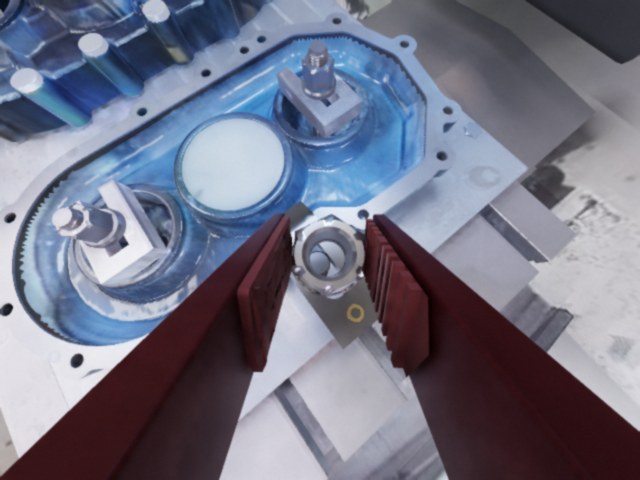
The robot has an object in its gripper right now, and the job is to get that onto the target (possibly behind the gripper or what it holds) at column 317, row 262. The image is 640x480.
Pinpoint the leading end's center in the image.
[327, 258]
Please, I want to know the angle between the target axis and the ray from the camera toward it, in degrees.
6 deg
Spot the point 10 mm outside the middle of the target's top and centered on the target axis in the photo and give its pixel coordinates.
[317, 260]
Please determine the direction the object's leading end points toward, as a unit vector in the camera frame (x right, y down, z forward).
[0.01, 0.16, 0.99]
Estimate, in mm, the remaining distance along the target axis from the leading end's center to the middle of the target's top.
Hard to tell when looking along the axis: probably 23 to 35 mm. A side view would settle it.
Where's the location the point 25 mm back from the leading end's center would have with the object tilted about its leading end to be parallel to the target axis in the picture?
[328, 248]
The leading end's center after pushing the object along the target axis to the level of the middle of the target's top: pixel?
[326, 264]
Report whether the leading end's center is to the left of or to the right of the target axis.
right
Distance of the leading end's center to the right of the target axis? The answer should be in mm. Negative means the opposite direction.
4.9
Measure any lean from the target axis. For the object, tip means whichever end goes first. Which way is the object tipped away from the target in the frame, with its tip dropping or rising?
rising
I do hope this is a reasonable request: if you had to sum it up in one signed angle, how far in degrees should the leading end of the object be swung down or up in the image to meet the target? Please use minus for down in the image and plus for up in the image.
-4°
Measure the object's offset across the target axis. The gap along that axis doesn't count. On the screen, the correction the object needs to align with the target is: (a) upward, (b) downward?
(a) upward
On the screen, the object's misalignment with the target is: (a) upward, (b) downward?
(b) downward
